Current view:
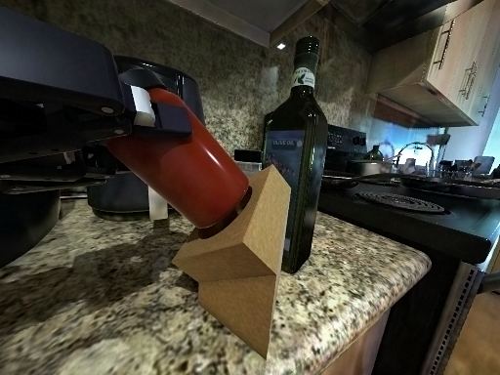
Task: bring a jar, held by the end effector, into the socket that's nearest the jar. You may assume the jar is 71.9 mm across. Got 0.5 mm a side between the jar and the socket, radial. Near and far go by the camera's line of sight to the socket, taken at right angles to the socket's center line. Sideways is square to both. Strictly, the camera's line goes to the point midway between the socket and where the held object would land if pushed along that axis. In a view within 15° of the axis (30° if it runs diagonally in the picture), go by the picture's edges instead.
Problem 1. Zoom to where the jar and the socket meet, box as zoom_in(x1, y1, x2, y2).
zoom_in(140, 80, 310, 250)
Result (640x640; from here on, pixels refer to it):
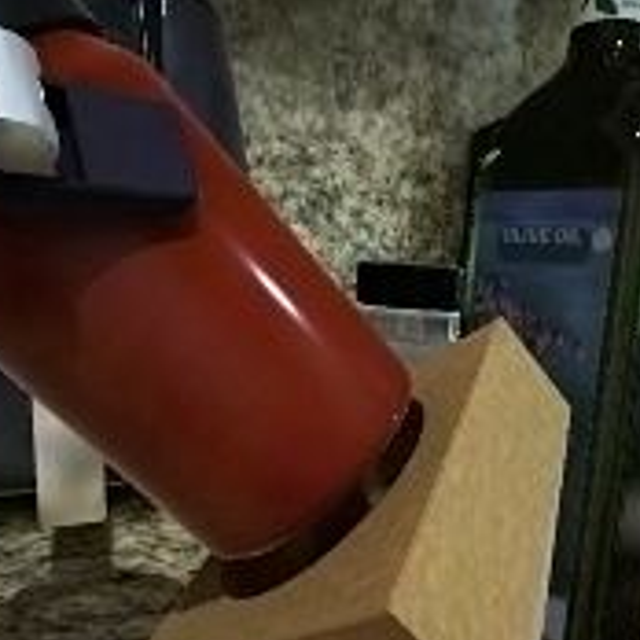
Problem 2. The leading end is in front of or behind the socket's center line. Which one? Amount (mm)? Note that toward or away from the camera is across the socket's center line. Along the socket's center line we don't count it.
Unclear from this view: probably between 2.0 mm in front and 12.0 mm behind. A closer look or another angle would help.
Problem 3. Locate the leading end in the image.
(317, 461)
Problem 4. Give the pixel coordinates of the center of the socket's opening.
(320, 488)
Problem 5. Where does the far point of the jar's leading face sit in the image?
(294, 440)
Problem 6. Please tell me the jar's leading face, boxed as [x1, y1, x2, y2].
[224, 377, 414, 562]
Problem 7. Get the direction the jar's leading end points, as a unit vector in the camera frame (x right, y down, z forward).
[0.61, 0.71, 0.34]
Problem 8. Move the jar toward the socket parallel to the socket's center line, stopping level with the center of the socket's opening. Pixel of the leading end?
(331, 475)
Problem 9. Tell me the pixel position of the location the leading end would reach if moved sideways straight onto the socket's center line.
(306, 474)
